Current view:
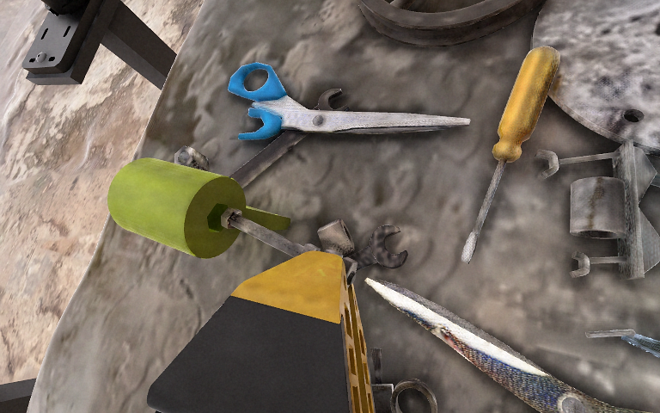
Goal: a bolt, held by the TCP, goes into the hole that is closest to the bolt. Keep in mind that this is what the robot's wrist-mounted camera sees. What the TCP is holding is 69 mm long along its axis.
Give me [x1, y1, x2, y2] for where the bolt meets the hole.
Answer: [190, 170, 300, 280]
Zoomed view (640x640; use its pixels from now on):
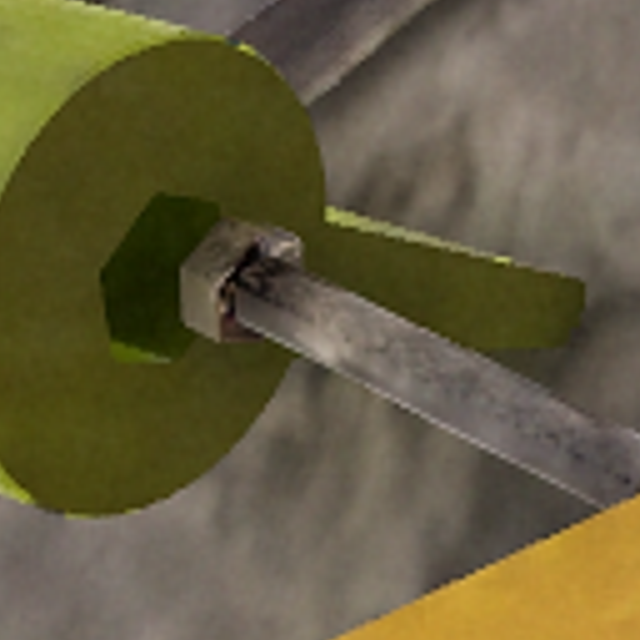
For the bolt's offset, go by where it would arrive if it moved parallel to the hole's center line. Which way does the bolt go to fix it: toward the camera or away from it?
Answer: Toward the camera, 3.3 mm.
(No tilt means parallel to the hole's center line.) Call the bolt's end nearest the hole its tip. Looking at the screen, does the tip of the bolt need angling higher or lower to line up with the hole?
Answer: Lower
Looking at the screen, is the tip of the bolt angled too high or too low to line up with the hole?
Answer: Too high
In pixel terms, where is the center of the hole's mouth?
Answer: (167, 279)
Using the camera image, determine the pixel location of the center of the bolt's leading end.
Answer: (225, 272)
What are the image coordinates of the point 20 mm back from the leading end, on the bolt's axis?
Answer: (410, 365)
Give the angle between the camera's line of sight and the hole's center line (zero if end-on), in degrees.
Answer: 50°
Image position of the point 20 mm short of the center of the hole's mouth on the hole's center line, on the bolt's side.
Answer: (362, 341)
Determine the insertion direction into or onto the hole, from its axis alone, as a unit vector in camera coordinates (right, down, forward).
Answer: [-0.90, -0.23, 0.38]
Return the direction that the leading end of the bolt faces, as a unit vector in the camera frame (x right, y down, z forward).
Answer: [-0.86, -0.35, 0.38]
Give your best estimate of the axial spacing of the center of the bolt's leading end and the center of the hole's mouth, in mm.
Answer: 2.7 mm
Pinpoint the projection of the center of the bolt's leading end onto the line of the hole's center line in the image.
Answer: (192, 287)
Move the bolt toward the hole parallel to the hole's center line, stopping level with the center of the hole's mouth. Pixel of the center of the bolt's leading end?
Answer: (201, 264)
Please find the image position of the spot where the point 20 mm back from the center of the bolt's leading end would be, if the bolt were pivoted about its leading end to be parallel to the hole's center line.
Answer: (421, 333)
